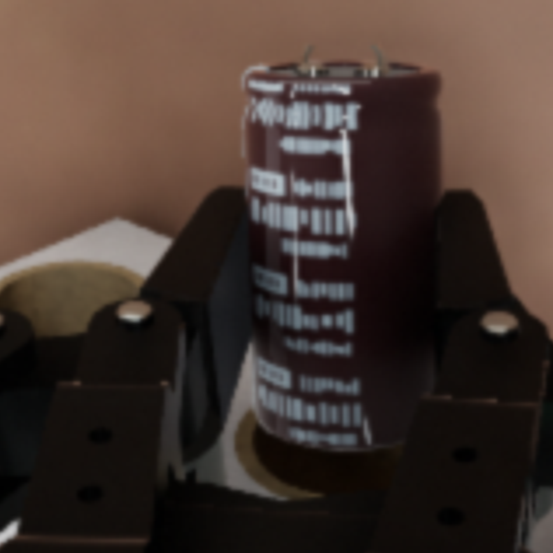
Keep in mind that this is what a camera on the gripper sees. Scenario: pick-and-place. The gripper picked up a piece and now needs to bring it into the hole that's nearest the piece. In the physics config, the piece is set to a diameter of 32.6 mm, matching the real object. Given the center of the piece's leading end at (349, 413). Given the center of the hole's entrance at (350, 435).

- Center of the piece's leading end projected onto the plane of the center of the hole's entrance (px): (351, 436)
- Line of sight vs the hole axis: 52 deg
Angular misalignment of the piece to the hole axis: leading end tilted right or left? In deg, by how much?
Left, 1 deg
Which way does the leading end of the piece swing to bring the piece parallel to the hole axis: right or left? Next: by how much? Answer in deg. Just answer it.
Right, 1 deg
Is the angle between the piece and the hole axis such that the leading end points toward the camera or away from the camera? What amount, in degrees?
Toward, 12 deg
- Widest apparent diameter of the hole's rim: 196 px
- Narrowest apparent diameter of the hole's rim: 114 px
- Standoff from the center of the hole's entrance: 5.2 mm
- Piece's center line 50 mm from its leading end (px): (344, 133)
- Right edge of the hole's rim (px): (447, 430)
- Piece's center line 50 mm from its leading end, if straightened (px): (337, 150)
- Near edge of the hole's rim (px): (353, 497)
